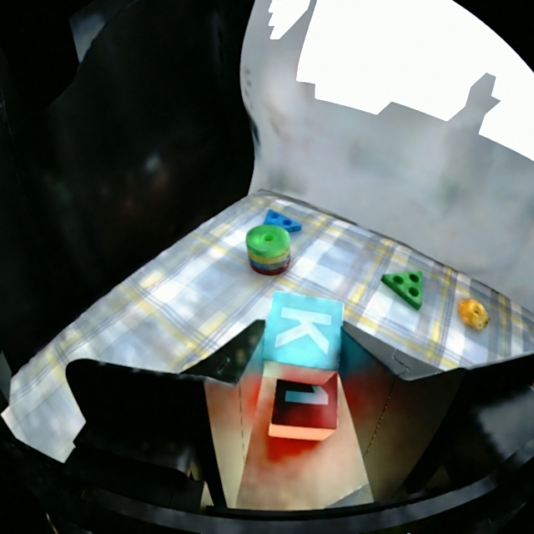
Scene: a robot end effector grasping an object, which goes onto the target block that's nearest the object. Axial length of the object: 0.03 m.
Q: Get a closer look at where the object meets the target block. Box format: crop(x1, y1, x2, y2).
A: crop(190, 240, 420, 470)
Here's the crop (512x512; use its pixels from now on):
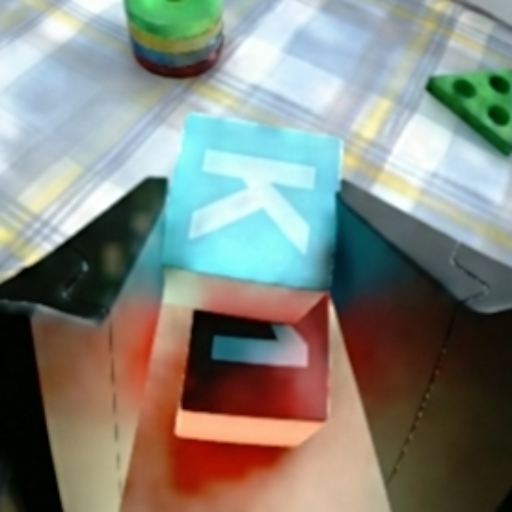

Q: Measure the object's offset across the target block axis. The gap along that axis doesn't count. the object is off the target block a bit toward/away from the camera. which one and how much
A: away, 19 mm

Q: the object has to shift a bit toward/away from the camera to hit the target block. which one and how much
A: toward, 19 mm

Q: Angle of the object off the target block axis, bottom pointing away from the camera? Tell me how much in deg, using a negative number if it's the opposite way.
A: 10.5

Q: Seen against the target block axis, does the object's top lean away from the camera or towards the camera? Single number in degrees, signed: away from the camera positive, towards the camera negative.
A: -10.5

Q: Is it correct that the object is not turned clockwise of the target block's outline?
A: No

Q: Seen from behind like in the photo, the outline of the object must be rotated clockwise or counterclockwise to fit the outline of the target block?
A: counterclockwise

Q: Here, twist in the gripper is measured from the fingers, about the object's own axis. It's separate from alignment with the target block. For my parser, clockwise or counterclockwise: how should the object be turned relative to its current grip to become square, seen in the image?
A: counterclockwise

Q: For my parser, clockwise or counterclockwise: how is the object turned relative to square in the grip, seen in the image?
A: clockwise

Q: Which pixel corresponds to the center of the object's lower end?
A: (238, 249)

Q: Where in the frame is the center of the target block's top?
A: (260, 350)

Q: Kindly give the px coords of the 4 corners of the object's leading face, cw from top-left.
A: (184, 177), (311, 199), (295, 325), (157, 302)

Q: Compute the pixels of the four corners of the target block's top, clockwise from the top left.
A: (195, 279), (331, 291), (329, 422), (178, 411)

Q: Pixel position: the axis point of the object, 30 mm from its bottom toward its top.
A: (254, 198)

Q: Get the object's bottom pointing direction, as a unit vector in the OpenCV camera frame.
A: [0.00, 0.57, 0.82]

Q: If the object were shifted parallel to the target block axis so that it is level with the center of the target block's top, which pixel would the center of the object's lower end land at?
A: (236, 258)
